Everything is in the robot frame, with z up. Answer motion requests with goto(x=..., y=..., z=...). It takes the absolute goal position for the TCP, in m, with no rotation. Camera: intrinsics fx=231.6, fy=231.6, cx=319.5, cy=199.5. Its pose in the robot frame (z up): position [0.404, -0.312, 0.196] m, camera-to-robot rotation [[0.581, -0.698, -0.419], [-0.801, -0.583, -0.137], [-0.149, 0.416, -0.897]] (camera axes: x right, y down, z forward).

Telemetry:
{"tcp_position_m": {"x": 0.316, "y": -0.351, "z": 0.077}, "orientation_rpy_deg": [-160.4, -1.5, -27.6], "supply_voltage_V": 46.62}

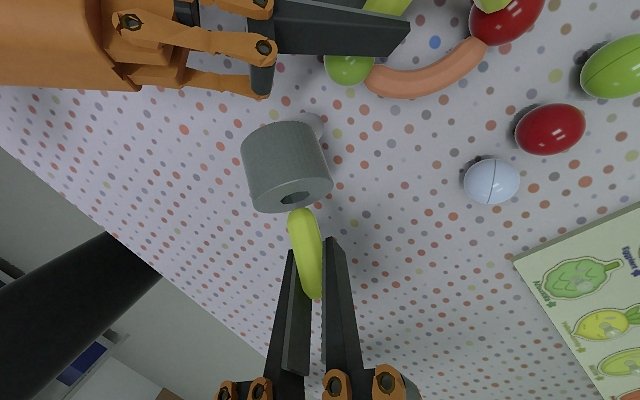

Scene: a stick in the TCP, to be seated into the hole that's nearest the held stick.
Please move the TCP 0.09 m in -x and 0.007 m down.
goto(x=0.226, y=-0.351, z=0.070)
